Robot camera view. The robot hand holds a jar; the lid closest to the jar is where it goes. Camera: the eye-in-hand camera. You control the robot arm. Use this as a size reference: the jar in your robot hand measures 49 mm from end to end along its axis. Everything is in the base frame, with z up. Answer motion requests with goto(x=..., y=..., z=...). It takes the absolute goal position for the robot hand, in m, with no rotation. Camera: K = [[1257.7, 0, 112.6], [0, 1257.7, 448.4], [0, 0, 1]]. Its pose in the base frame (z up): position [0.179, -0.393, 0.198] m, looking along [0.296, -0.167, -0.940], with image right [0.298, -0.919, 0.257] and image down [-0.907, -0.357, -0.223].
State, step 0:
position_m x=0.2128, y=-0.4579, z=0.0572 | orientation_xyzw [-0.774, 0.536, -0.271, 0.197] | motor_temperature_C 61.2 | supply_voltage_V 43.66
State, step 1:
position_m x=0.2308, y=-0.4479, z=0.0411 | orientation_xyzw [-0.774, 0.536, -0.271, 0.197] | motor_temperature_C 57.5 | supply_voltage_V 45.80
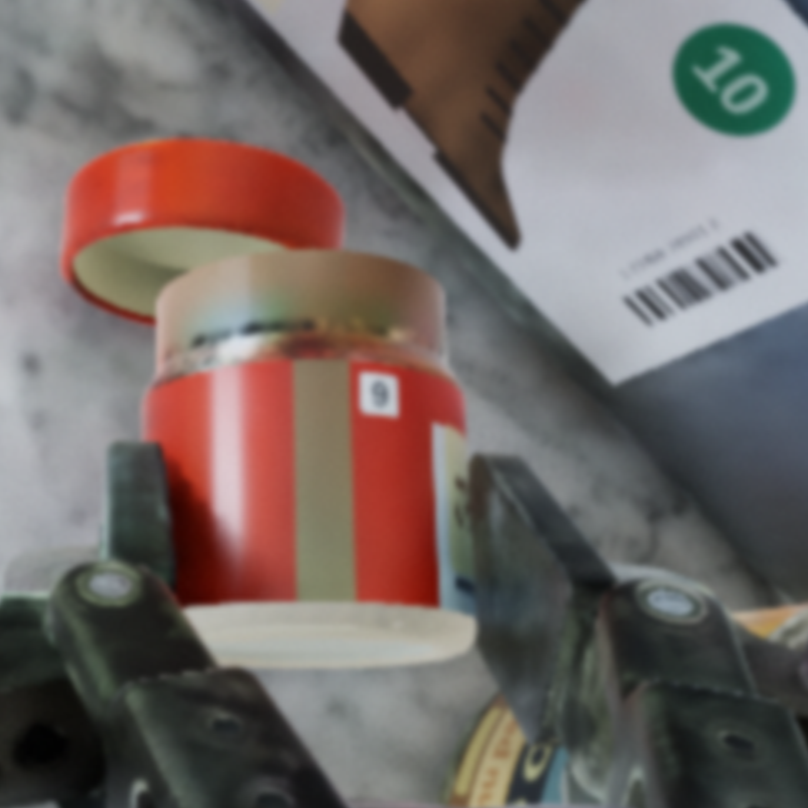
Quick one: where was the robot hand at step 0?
x=0.2128, y=-0.4579, z=0.0572
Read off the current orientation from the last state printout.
[-0.774, 0.536, -0.271, 0.197]
